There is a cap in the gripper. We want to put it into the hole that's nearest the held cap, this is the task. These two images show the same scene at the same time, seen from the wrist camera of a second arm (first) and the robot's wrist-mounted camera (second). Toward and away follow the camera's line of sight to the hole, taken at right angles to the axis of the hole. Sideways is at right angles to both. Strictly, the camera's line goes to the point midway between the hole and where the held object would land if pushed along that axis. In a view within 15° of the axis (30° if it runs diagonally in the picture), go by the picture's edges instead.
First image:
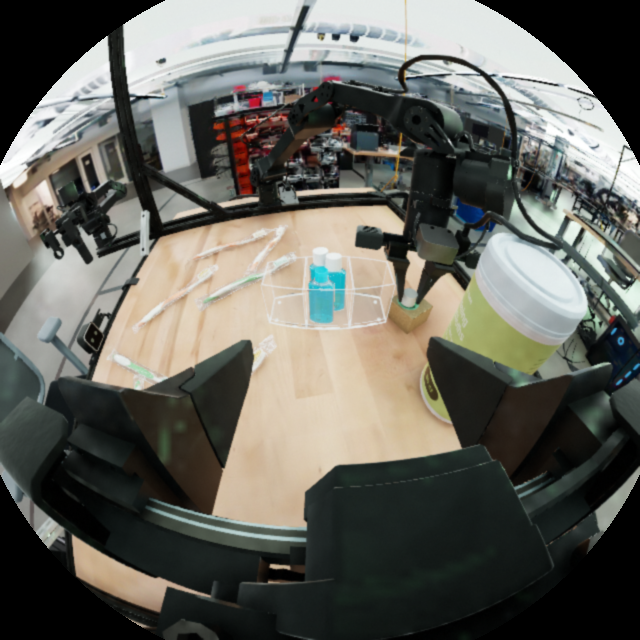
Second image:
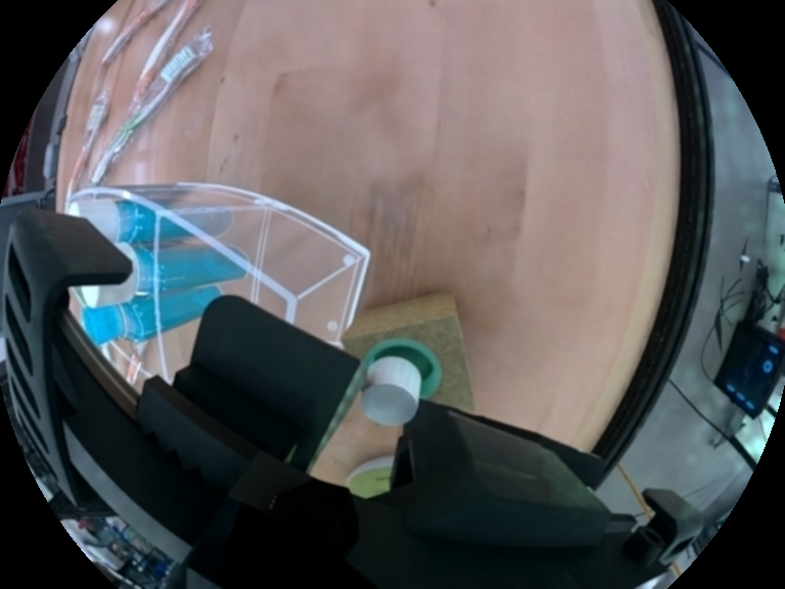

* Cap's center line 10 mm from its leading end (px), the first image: x=409, y=297
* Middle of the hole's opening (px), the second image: x=401, y=374
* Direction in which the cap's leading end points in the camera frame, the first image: [-0.01, 0.65, 0.76]
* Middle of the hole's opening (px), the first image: x=408, y=301
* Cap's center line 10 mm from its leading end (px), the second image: x=390, y=393
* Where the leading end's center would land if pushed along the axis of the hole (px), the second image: x=394, y=376
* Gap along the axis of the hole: 2.3 mm
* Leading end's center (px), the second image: x=393, y=379
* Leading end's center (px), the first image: x=407, y=301
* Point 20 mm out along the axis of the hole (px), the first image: x=411, y=292
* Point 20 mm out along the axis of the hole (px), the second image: x=395, y=402
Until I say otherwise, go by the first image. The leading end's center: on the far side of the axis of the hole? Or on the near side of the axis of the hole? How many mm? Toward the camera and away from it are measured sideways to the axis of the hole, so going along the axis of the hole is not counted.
Near side, 2.9 mm
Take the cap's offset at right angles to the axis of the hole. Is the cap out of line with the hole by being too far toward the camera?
Yes
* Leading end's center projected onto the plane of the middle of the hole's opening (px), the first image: x=407, y=302
